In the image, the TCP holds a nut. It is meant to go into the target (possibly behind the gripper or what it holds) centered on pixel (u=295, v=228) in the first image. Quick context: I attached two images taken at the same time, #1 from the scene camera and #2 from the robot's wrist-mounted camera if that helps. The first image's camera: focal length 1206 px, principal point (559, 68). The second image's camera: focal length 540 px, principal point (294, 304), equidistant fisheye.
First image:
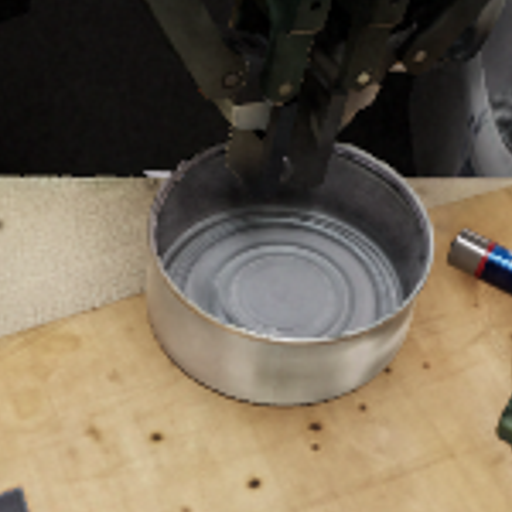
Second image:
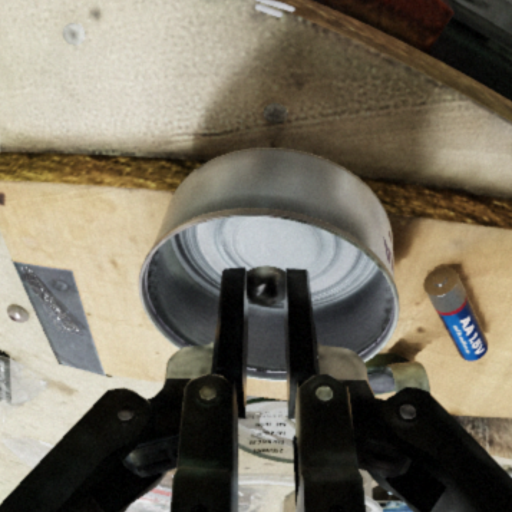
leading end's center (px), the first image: (268, 170)
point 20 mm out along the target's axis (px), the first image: (305, 183)
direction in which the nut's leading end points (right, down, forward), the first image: [-0.34, 0.79, 0.51]
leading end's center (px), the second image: (266, 282)
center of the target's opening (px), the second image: (266, 312)
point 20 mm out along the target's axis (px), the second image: (259, 363)
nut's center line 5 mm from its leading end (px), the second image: (266, 295)
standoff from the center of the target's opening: 5.1 mm
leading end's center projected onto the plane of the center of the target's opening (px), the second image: (268, 269)
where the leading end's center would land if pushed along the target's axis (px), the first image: (266, 182)
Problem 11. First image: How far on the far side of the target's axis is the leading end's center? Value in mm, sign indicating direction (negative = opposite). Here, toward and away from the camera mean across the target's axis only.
17.5
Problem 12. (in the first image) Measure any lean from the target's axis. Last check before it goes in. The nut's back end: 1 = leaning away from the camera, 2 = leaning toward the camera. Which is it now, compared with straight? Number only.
1
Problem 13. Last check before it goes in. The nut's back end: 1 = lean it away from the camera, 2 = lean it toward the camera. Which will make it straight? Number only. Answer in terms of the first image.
2
